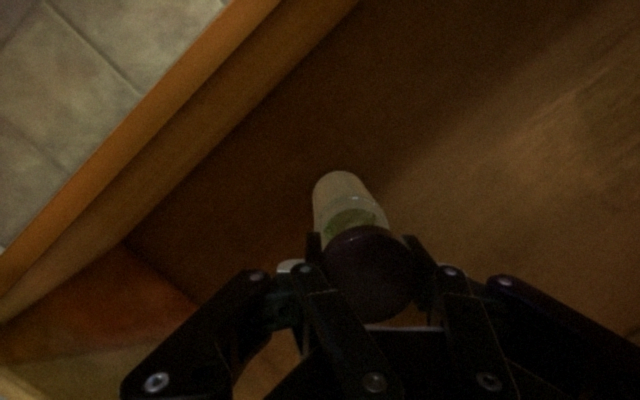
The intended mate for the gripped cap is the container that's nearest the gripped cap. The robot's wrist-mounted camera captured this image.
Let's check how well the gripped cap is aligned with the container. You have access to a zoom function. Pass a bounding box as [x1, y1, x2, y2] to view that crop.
[290, 150, 490, 350]
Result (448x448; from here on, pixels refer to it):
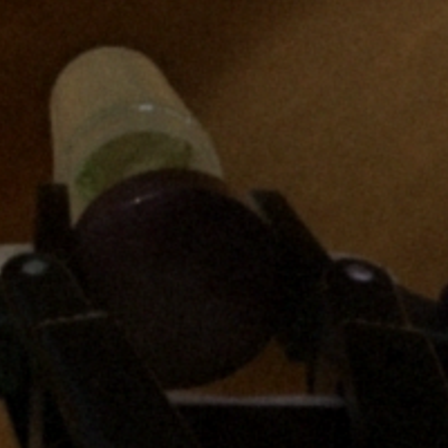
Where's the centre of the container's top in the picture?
[144, 200]
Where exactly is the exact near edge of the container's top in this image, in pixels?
[118, 126]
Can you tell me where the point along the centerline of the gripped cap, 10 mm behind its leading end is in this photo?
[176, 290]
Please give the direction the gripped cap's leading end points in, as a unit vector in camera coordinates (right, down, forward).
[-0.03, -0.26, 0.96]
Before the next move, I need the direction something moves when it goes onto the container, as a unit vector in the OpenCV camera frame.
[-0.03, -0.27, 0.96]
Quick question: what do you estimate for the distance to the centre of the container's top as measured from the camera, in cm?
17.0 cm
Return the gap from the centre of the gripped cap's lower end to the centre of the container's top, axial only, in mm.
20.1 mm
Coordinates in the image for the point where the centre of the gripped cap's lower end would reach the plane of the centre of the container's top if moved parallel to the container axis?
[154, 225]
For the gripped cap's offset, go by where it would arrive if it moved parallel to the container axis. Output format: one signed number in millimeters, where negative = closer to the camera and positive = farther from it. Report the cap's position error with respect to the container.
6.9
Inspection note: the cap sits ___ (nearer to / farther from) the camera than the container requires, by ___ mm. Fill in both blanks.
Farther from, 6.9 mm
